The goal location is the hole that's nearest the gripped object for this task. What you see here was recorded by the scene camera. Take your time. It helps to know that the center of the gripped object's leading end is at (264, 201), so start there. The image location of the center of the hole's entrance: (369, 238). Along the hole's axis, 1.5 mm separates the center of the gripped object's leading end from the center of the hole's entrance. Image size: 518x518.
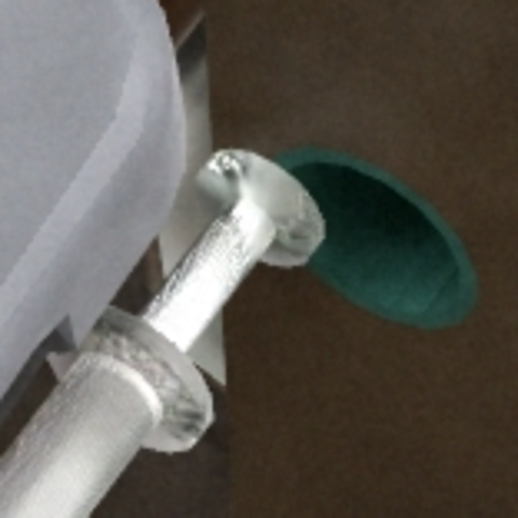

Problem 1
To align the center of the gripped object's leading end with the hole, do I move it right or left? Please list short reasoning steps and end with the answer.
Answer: Leading end at (264, 201), hole at (369, 238)
Gap along the axis ≈ 1.5 mm
Pushed straight in, it lands at (275, 186)
Its miss has a component of 106.2 px left
Scale that way ≈ 14.2 px/mm
Offset = 106.2 / 14.2 = 7.5 mm
Answer: right
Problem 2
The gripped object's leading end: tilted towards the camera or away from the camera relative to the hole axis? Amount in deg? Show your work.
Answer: If it were straight, the gripped object would be seen about 60° from end-on
It's seen about 59° from end-on
Its rear end leans 60 - 59 = 1° towards the camera, so its leading end points away from the camera
Answer: away, 1 degree
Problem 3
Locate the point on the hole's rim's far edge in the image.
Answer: (336, 280)
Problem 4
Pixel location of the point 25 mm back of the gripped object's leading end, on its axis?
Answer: (73, 448)
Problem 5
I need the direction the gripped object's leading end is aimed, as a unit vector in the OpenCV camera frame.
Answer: [0.56, -0.64, 0.53]
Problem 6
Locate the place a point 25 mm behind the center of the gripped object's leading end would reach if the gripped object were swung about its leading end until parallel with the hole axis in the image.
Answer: (73, 451)
